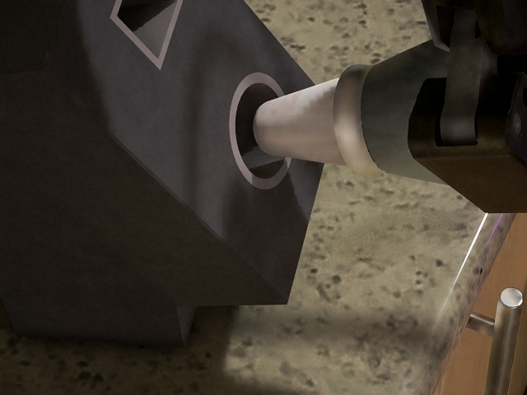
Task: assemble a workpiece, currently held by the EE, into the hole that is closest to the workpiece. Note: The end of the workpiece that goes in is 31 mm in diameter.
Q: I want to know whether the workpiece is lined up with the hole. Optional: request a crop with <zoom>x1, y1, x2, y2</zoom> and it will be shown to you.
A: <zoom>150, 0, 440, 290</zoom>
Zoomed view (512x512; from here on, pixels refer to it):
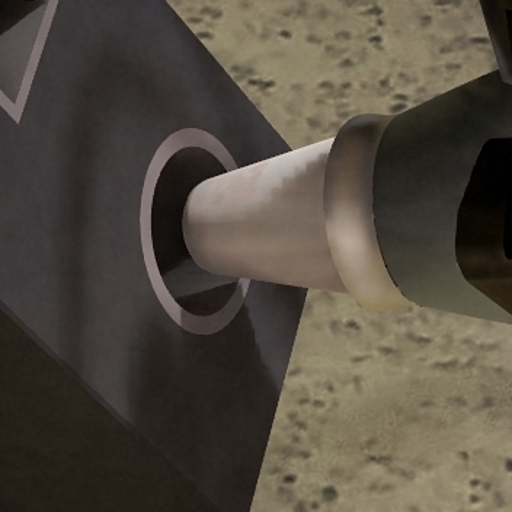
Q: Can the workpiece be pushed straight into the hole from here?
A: Yes. It's lined up and straight, so push it straight in.
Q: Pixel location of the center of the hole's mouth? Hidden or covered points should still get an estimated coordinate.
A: (198, 231)
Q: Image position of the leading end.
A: (199, 227)
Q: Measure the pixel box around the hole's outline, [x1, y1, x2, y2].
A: [150, 146, 244, 316]
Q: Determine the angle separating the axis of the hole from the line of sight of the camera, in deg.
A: 57 degrees
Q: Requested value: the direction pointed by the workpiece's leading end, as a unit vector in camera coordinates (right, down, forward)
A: [-0.85, 0.05, 0.53]
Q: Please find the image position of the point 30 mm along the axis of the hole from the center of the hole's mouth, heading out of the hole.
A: (332, 220)
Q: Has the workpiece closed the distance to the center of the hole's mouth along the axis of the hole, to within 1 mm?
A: yes
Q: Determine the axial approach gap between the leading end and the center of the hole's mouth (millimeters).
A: 0.3 mm
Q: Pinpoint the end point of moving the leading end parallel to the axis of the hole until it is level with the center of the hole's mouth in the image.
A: (198, 227)
